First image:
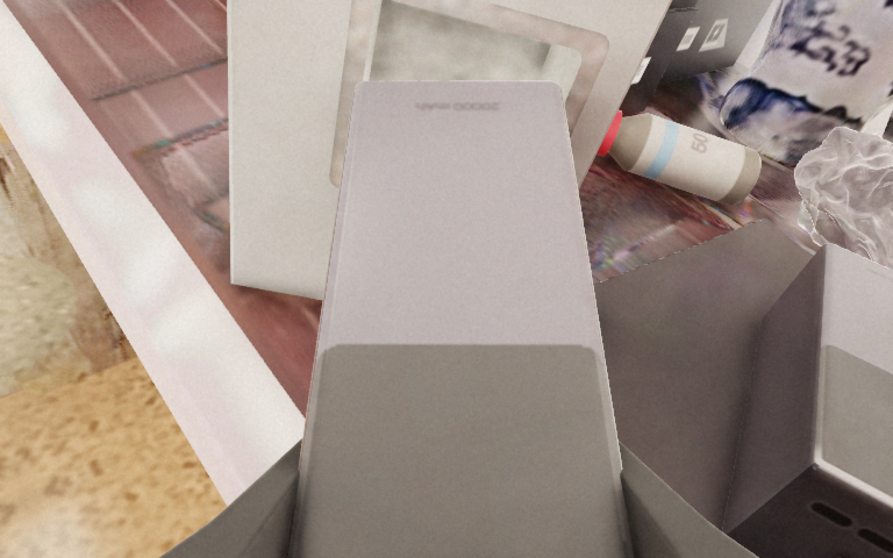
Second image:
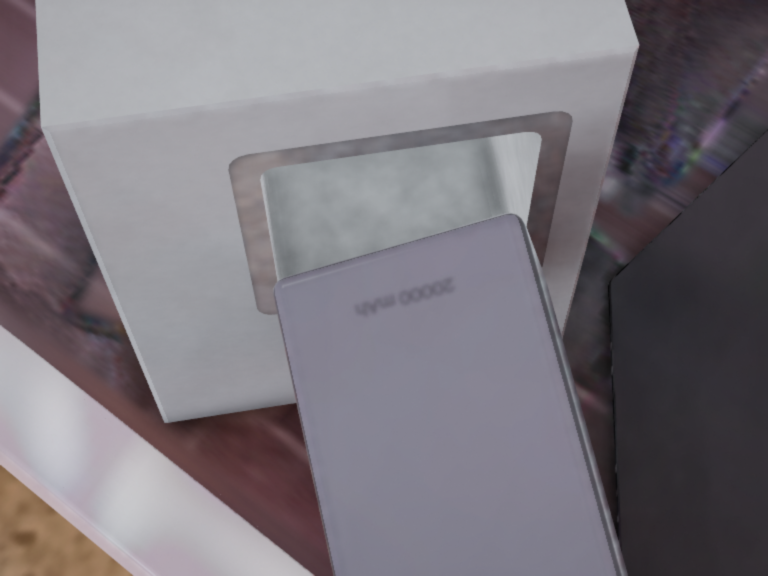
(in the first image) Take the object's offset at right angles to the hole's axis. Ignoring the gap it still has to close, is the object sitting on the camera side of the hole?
No
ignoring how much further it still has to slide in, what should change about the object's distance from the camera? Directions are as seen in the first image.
make it closer
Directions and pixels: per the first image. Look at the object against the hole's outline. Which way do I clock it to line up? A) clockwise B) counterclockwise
A
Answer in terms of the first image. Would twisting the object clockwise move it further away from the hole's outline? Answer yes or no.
No
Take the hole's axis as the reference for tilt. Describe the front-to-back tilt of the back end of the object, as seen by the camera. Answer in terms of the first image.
Leaning away from the camera
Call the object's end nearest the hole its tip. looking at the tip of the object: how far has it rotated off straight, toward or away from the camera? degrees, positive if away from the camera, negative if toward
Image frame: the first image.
-13°
